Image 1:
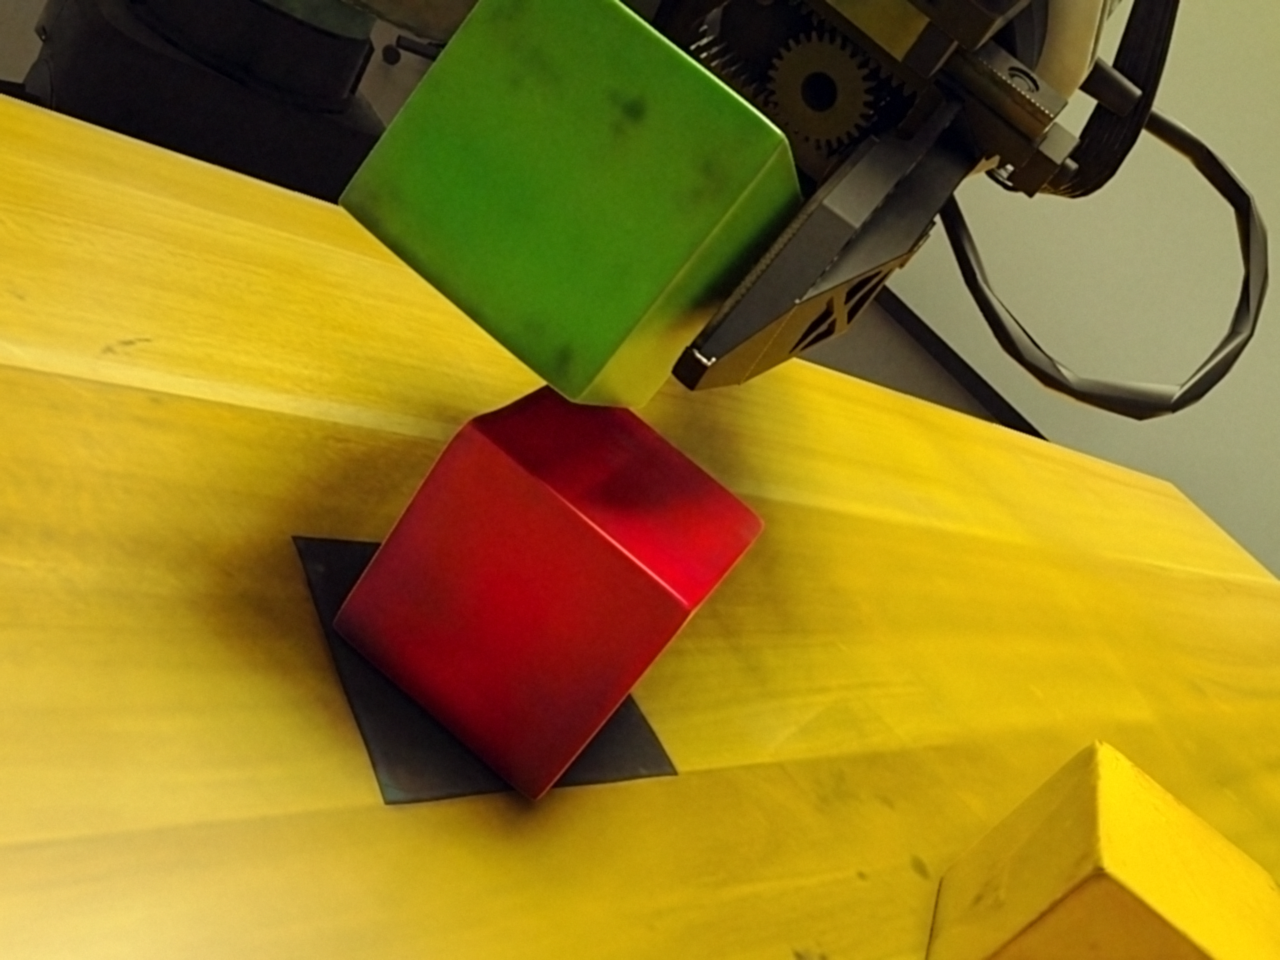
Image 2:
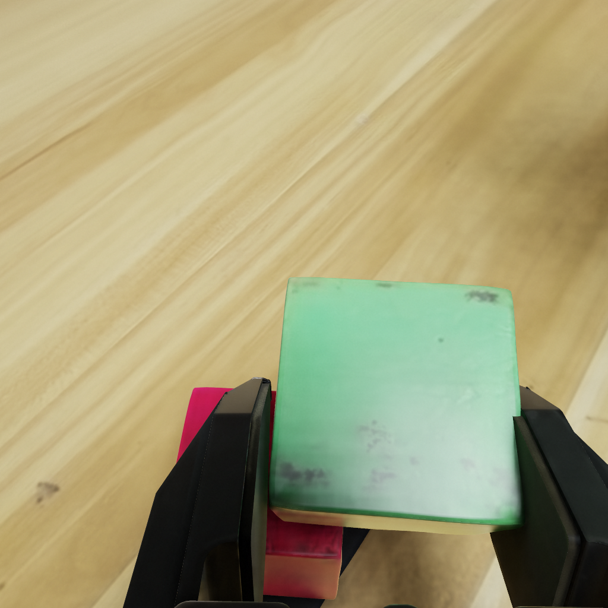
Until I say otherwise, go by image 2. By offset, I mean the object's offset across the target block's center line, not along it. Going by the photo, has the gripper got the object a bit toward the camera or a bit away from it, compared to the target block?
A bit away from the camera, 4.7 mm.
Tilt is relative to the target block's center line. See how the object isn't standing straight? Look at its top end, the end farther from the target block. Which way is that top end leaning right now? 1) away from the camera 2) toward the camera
2
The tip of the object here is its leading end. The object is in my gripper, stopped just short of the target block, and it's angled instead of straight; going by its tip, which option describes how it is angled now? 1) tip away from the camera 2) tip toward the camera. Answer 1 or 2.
1
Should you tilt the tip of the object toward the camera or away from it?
toward
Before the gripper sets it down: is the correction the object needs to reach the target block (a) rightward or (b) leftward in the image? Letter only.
b
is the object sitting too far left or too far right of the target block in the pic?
too far right
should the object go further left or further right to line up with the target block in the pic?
further left
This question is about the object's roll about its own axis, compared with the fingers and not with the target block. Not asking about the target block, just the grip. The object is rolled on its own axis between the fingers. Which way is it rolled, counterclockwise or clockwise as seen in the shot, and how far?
Clockwise, 2.7°
